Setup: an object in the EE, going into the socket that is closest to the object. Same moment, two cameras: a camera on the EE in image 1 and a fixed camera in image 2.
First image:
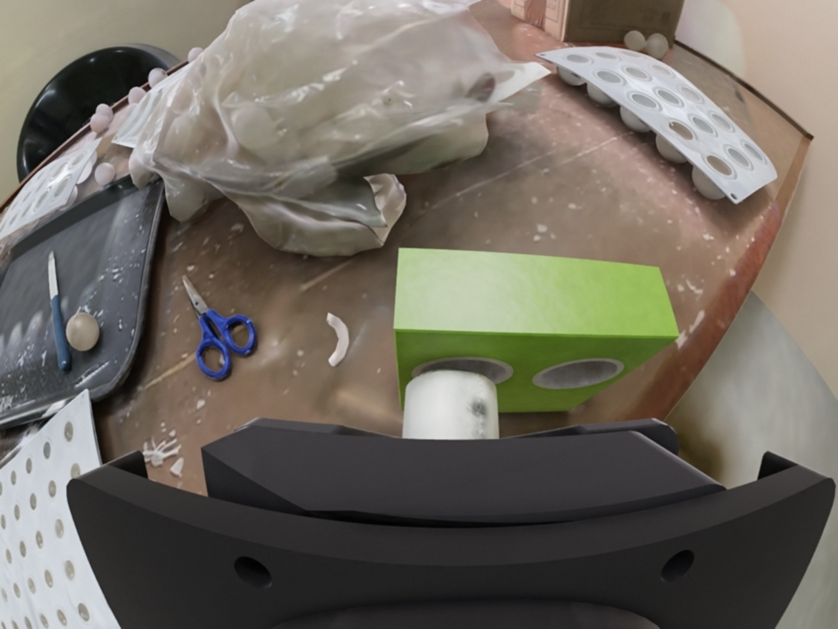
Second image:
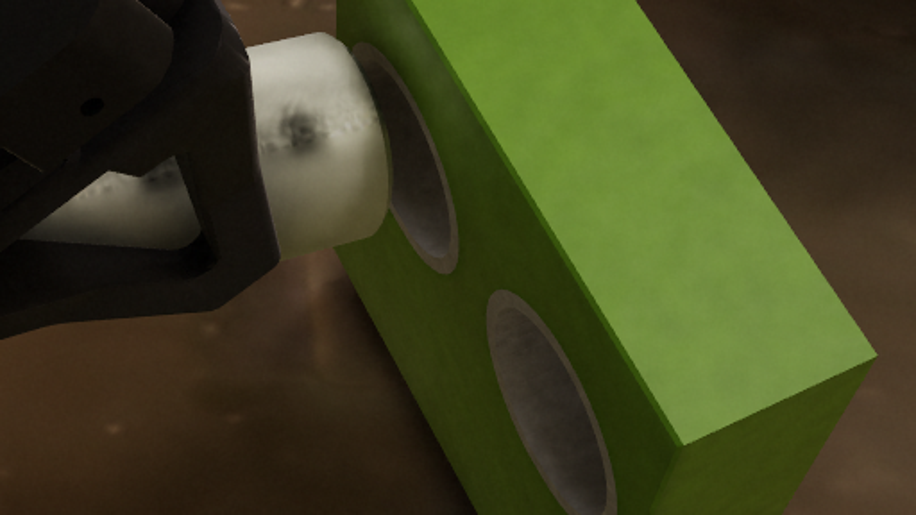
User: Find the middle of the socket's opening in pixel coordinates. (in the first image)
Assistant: [462, 375]
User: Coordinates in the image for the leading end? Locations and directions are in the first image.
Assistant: [451, 388]
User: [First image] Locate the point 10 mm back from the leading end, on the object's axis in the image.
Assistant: [450, 413]
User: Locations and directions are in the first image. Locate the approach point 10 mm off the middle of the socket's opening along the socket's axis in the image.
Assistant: [462, 399]
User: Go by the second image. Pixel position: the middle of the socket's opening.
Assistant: [401, 159]
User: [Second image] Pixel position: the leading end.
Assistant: [349, 133]
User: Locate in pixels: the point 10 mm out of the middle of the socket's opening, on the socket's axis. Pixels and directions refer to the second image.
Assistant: [346, 181]
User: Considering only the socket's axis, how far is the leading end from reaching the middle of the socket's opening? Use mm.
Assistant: 7.2 mm
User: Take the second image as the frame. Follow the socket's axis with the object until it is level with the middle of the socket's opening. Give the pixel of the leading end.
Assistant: [389, 118]
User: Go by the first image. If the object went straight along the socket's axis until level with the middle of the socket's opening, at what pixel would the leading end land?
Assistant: [450, 370]
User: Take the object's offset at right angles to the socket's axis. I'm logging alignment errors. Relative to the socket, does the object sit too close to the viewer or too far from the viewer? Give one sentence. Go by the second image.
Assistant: It sits too close to the viewer.
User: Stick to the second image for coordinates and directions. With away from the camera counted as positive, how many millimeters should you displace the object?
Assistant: 1.8 mm
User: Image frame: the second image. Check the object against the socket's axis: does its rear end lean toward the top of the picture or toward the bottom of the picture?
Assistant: Up
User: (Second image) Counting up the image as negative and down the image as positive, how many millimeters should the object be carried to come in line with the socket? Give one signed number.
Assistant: +7.0 mm
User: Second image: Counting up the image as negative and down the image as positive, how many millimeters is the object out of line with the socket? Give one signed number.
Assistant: -7.0 mm
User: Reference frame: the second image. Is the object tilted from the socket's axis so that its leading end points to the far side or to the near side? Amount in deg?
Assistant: 8.0° to the far side
